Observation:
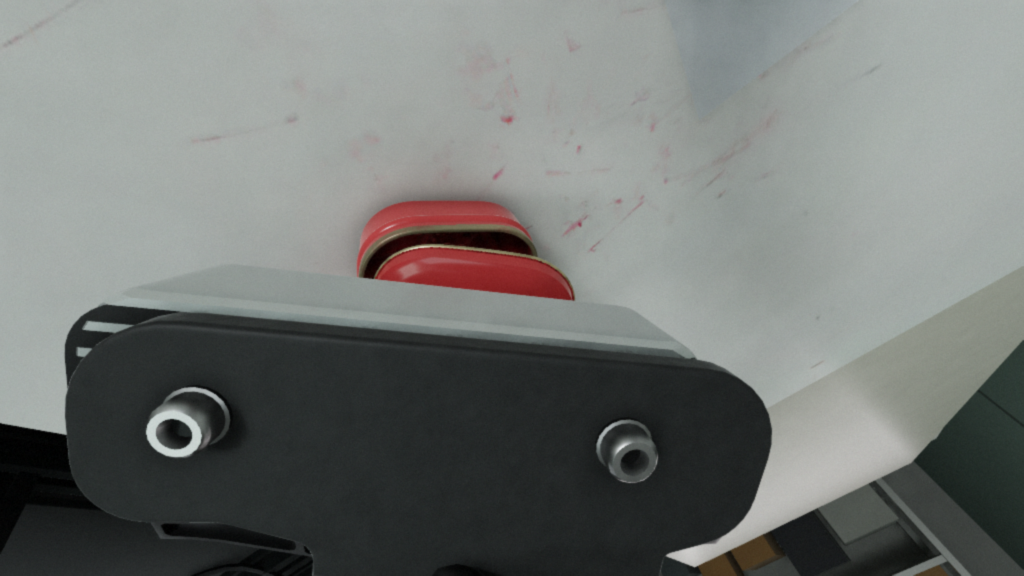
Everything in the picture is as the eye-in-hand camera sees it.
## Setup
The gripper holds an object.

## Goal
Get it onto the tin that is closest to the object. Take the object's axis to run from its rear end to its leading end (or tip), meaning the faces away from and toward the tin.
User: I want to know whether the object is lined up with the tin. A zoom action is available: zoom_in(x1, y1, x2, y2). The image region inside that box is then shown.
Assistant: zoom_in(270, 70, 670, 470)
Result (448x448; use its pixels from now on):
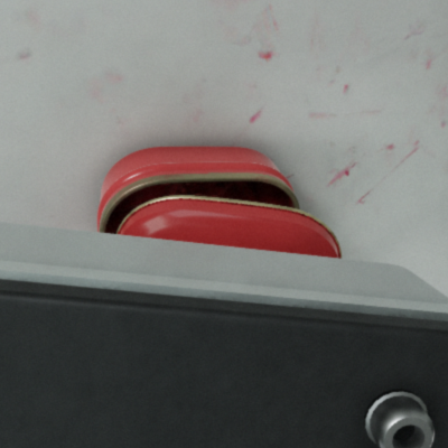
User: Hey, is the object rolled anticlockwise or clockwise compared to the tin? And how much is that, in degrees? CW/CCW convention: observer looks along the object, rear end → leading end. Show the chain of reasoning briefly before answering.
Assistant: Across its leading end, its midline runs from x=119, y=319 to x=317, y=336
Matched to the tin, that would run from x=119, y=319 to x=317, y=337
So it's rolled about 0°
So: 0°
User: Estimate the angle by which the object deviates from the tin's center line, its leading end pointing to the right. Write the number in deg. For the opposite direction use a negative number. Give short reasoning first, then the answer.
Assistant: Leading end at x=220, y=328
10 mm back along its center line: x=219, y=346
If it were straight, that would be at x=226, y=347
The difference has a component of 6.2 px to the left
At about 2.42 px/mm, that's 6.2 / 2.42 = 2.6 mm
Its rear end leans asin(2.6 / 10) = 15° that way, so its leading end points to the right
So: 15
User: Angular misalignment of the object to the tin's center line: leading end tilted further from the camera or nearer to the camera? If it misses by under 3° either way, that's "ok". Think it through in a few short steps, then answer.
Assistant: Leading end at x=220, y=328
10 mm back along its center line: x=219, y=346
If it were straight, that would be at x=226, y=347
The difference has a component of 1.4 px nearer to the camera
At about 1.36 px/mm, that's 1.4 / 1.36 = 1.0 mm
Its rear end leans asin(1.0 / 10) = 6° that way, so its leading end points further from the camera
So: Further
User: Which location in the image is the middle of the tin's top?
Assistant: x=199, y=297
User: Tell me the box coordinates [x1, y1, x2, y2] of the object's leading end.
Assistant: [114, 195, 340, 415]
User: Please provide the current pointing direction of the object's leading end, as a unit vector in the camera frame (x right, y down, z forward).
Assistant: [-0.03, -0.63, 0.78]
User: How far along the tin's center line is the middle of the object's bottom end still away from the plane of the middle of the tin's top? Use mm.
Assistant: 18.9 mm
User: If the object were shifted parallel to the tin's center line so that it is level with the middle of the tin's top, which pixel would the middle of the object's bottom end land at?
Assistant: x=212, y=296
